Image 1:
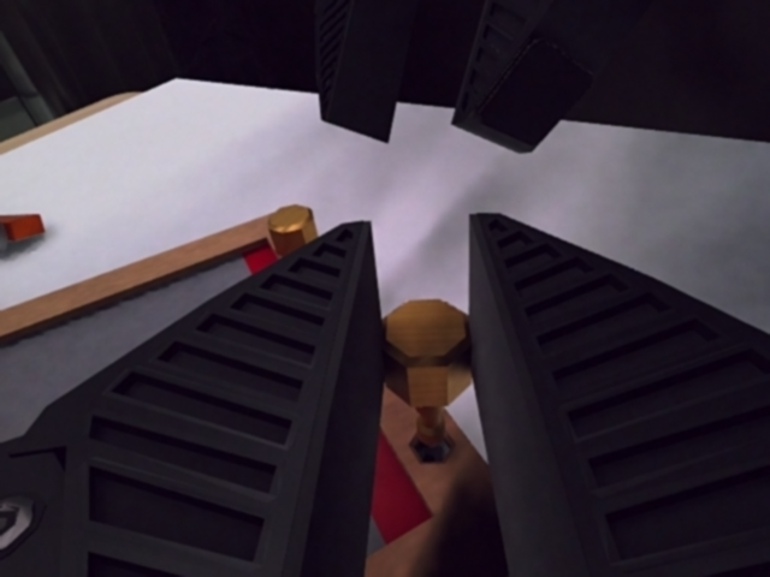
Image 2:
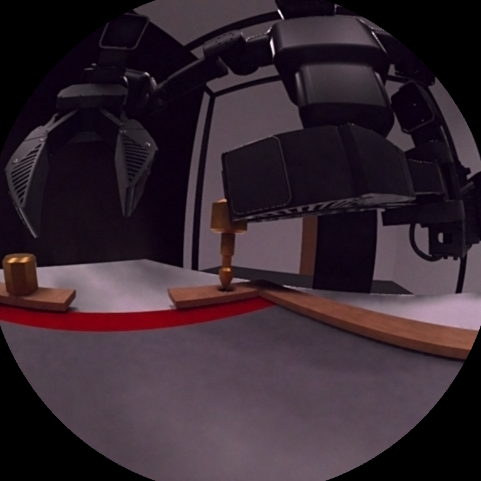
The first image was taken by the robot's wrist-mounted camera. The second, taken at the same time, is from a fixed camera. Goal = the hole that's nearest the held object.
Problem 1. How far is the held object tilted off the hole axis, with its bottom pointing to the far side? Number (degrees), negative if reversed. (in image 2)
-1

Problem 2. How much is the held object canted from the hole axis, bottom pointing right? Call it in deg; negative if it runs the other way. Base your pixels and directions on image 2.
0
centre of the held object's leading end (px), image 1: [431, 442]
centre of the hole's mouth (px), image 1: [432, 444]
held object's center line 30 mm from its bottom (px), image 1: [426, 351]
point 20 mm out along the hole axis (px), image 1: [426, 389]
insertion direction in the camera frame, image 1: [0.12, 0.74, 0.66]
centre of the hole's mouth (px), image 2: [225, 288]
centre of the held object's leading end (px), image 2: [225, 287]
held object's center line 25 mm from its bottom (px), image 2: [228, 229]
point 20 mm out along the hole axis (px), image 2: [227, 243]
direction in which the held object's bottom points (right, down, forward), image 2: [-0.06, 1.00, 0.00]
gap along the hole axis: 1 mm
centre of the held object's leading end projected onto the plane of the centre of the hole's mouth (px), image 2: [225, 288]
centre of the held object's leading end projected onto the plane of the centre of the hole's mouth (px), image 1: [432, 444]

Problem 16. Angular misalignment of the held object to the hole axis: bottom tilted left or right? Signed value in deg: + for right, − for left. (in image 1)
-1
